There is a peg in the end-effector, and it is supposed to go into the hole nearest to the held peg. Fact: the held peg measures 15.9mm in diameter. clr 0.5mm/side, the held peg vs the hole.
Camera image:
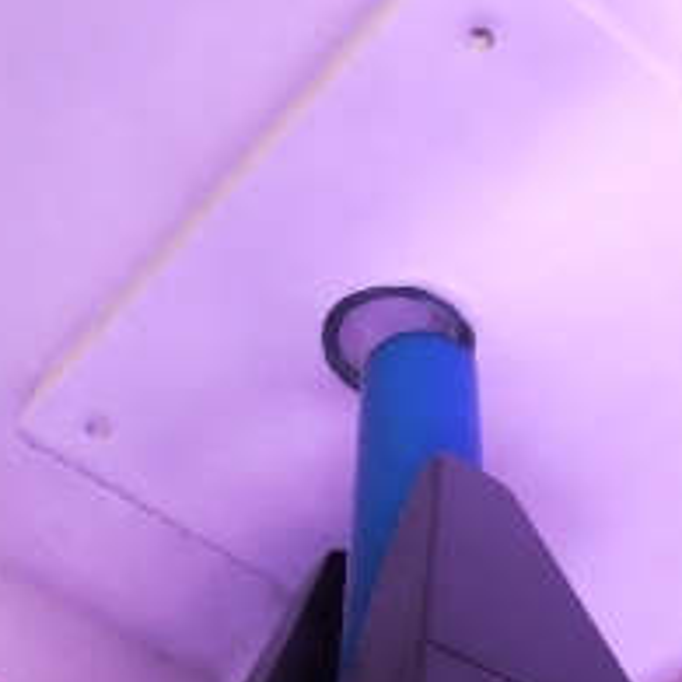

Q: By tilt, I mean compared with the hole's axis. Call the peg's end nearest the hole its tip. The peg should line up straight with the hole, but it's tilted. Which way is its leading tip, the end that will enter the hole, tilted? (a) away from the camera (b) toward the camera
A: a

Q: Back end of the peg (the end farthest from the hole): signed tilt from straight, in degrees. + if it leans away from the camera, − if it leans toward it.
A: -4°

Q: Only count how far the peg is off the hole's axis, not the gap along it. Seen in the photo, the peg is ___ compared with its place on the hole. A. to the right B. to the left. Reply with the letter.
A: A

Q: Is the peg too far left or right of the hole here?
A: right

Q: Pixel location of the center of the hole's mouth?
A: x=397, y=345

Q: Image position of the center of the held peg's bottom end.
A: x=419, y=374

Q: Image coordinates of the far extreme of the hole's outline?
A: x=393, y=389

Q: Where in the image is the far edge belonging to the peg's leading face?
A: x=415, y=419

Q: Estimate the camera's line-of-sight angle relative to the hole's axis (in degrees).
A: 44°

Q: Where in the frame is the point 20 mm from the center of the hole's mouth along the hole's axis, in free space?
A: x=384, y=459

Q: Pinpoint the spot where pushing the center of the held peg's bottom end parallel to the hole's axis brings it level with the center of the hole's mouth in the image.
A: x=422, y=346
